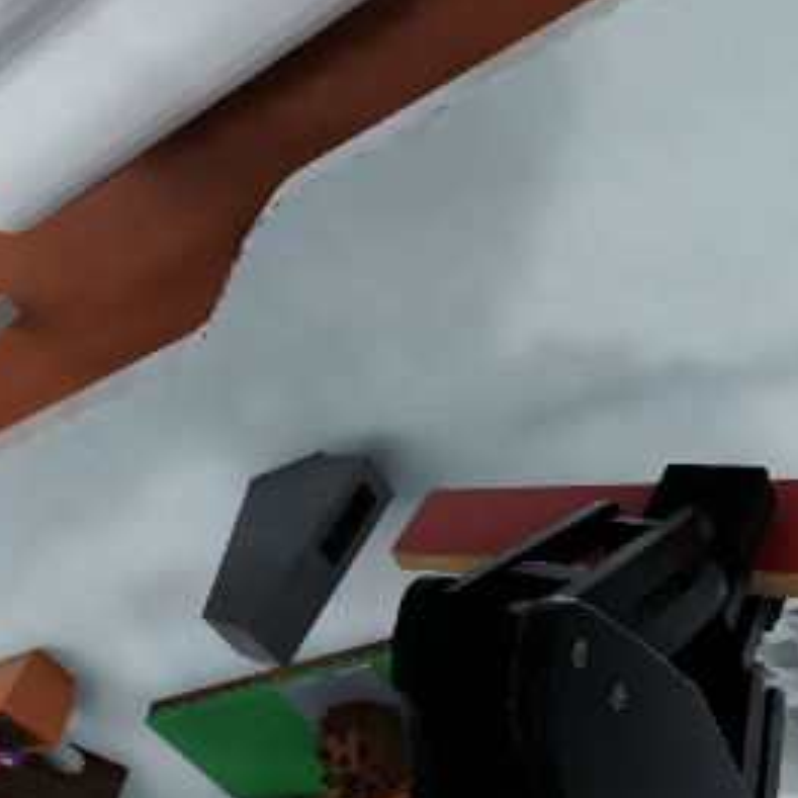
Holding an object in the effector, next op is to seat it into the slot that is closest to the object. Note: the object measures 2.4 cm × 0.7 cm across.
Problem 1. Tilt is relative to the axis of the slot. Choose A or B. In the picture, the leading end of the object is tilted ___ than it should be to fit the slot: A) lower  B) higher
A
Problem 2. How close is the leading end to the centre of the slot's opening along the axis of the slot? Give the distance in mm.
25.6 mm
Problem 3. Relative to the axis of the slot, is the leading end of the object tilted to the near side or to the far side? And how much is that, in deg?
near side, 1°
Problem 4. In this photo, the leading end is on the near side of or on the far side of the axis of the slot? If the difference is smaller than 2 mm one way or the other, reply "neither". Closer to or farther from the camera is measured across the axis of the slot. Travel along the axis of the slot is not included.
neither
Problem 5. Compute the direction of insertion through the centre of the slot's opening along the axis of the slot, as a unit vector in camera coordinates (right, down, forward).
[-0.69, 0.08, 0.72]
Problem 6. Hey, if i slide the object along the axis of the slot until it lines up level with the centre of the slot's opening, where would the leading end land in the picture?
x=349, y=522
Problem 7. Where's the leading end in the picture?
x=415, y=528
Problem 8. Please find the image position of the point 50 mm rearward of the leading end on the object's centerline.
x=593, y=531
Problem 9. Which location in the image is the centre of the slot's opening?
x=348, y=522
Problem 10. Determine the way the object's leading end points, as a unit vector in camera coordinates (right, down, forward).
[-0.71, 0.14, 0.69]
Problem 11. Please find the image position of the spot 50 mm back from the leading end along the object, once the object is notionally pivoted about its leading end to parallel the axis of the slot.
x=591, y=545
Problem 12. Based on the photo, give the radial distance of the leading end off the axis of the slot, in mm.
0.3 mm
